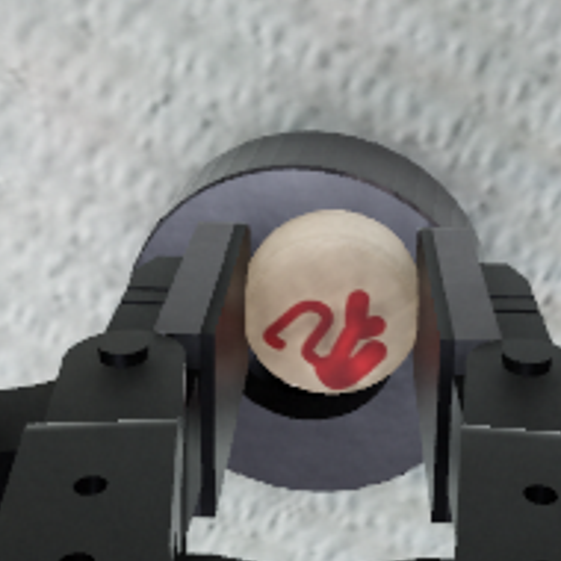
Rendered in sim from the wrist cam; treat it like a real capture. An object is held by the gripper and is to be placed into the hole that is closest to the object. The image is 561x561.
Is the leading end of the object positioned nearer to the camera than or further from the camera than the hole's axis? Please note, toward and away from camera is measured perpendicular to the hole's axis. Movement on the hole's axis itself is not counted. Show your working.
Leading end at (333, 282), hole at (303, 338)
Gap along the axis ≈ 7.4 mm
Pushed straight in, it lands at (340, 259)
Its miss has a component of 86.7 px nearer to the camera
Scale that way ≈ 5.84 px/mm
Offset = 86.7 / 5.84 = 14.8 mm
Answer: Nearer
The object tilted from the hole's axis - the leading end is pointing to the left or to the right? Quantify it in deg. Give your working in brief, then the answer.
Leading end at (333, 282)
10 mm back along its center line: (331, 318)
If it were straight, that would be at (322, 317)
The difference has a component of 8.5 px to the right
At about 7.43 px/mm, that's 8.5 / 7.43 = 1.1 mm
Its rear end leans asin(1.1 / 10) = 6° that way, so its leading end points to the left
Answer: Left, 6°
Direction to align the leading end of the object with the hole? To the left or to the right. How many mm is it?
Left, 1.7 mm
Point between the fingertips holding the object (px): (331, 311)
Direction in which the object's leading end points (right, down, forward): [0.00, -0.33, 0.94]
